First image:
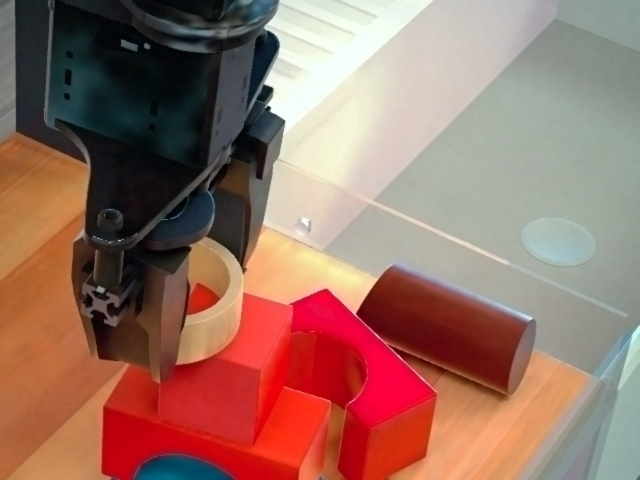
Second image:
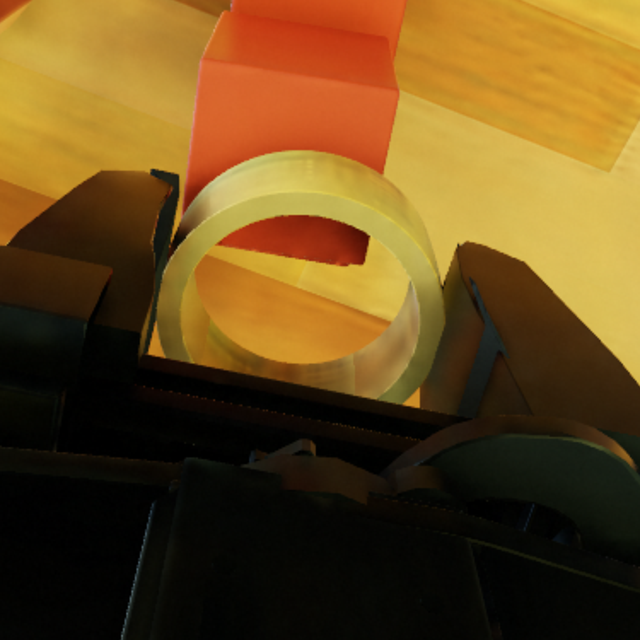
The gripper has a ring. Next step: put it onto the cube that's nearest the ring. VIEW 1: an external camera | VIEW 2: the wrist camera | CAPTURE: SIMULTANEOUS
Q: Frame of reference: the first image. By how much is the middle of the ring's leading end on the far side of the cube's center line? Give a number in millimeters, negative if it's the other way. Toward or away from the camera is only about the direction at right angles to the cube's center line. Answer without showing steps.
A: 0
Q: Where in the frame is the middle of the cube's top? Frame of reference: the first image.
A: (228, 322)
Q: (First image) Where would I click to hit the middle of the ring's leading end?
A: (167, 315)
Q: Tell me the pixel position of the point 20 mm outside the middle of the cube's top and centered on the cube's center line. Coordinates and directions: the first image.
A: (233, 268)
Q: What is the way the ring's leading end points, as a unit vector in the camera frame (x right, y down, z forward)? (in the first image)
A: [-0.09, 0.77, 0.64]
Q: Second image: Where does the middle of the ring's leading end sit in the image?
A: (301, 272)
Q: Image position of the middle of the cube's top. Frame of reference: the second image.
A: (286, 168)
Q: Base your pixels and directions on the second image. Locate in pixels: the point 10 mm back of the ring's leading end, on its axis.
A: (300, 305)
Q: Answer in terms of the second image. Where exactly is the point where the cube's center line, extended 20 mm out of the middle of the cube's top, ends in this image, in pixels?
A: (280, 225)
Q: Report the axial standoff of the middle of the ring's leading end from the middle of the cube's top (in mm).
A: 1 mm
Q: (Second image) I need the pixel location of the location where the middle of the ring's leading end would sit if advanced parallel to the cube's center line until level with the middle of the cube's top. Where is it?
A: (301, 270)
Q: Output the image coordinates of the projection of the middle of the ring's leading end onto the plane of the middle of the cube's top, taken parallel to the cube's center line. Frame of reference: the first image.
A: (167, 317)
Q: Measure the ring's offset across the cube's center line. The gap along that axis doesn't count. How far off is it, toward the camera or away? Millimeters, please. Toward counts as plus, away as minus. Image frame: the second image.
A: -17 mm
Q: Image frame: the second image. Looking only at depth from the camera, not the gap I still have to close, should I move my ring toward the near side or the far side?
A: Toward the near side.
